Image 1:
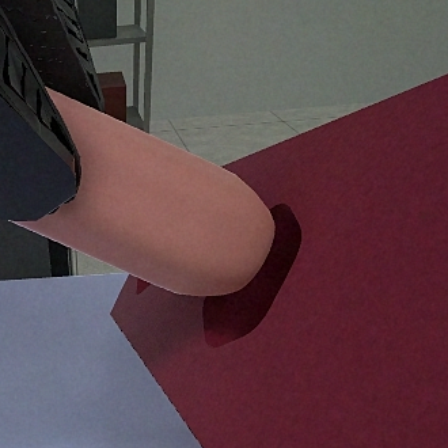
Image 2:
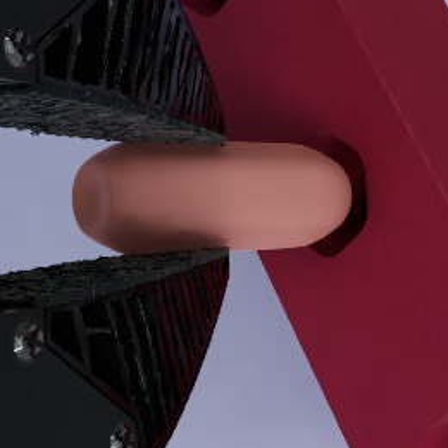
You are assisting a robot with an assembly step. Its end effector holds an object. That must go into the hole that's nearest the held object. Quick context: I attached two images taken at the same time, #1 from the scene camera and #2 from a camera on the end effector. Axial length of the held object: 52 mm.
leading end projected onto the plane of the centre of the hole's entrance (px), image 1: [259, 259]

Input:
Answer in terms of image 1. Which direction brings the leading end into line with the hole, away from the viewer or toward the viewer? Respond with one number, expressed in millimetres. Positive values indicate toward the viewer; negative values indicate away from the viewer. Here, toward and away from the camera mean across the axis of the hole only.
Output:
-1.9
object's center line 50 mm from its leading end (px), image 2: [104, 198]
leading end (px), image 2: [331, 194]
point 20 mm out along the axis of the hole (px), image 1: [136, 225]
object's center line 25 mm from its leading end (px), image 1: [107, 191]
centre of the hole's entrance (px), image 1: [244, 276]
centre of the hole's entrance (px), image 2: [324, 194]
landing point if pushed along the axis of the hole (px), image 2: [337, 194]
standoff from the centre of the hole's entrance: 1.8 mm
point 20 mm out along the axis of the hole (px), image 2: [247, 194]

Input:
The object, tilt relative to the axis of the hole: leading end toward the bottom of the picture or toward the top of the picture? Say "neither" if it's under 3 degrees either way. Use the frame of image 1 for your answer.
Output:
neither

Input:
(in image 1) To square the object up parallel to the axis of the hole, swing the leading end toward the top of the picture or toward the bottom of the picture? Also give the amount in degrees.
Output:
down, 1 degree
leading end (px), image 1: [249, 255]
